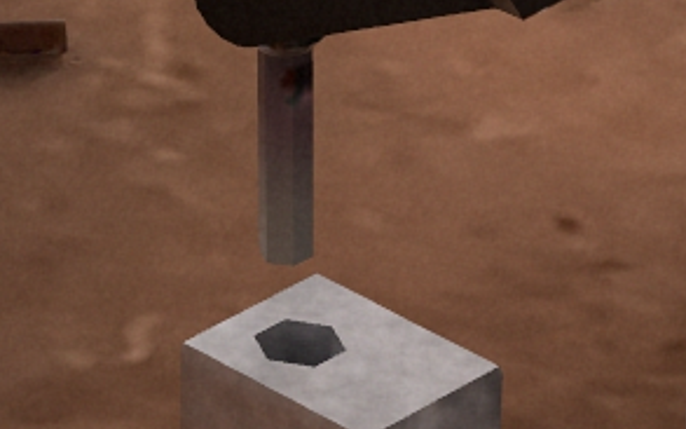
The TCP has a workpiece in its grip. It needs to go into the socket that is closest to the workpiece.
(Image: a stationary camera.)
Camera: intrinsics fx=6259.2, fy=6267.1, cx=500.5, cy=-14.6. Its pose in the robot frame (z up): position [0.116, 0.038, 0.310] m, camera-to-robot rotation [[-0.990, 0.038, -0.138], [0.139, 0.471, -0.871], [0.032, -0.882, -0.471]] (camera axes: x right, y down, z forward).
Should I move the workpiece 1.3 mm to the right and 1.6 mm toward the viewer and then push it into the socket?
Not yet. Swing the workpiece's back end 2 degrees toward the viewer, pivoting on its lower end. Then make that move, and slide it straight in.
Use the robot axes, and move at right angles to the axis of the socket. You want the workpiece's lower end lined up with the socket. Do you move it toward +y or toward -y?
+y
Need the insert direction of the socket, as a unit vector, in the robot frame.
[0.00, 0.00, -1.00]
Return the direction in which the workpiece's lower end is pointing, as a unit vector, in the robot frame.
[-0.02, 0.04, -1.00]
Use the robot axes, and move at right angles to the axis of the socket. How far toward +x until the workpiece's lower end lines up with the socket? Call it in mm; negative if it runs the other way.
-1.1
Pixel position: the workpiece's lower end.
(286, 253)
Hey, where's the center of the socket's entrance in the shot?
(299, 343)
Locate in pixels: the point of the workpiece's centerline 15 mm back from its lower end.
(284, 89)
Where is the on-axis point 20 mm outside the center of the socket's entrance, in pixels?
(304, 130)
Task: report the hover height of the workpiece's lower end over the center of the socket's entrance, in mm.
7.6 mm
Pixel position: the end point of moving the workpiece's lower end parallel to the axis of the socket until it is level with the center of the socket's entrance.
(284, 332)
